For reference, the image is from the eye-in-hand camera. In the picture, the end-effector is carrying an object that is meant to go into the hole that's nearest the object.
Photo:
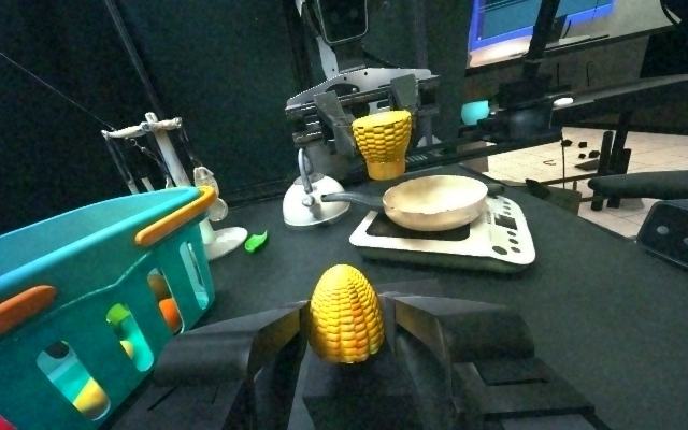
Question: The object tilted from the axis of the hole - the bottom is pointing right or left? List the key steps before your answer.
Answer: Bottom at (346, 333)
30 mm back along its center line: (342, 281)
If it were straight, that would be at (334, 288)
The difference has a component of 8.5 px right
At about 2.08 px/mm, that's 8.5 / 2.08 = 4.1 mm
Its top leans asin(4.1 / 30) = 8° that way, so its bottom points left
Answer: left
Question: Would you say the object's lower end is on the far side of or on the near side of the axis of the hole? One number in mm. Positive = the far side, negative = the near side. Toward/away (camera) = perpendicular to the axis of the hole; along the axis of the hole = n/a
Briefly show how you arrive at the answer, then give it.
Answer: Bottom at (346, 333), hole at (386, 340)
Gap along the axis ≈ 23.9 mm
Pushed straight in, it lands at (354, 363)
Its miss has a component of 15.5 px to the near side
Scale that way ≈ 1.6 px/mm
Offset = 15.5 / 1.6 = 9.7 mm
Answer: -9.7
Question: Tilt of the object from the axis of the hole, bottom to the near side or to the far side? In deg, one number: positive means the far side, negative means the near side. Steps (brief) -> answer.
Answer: If it were straight, the object would be seen about 41° from end-on
It's seen about 50° from end-on
Its top leans 50 - 41 = 9° to the far side, so its bottom points to the near side
Answer: -9
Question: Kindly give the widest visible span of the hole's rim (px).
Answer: 72 px
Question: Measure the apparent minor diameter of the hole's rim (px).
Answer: 63 px
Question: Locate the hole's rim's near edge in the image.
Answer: (397, 375)
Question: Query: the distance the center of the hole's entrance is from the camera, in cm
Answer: 16.5 cm
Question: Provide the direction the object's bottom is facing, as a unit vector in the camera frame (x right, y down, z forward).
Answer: [0.08, 0.97, 0.25]
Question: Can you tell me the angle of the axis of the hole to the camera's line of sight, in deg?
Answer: 38°
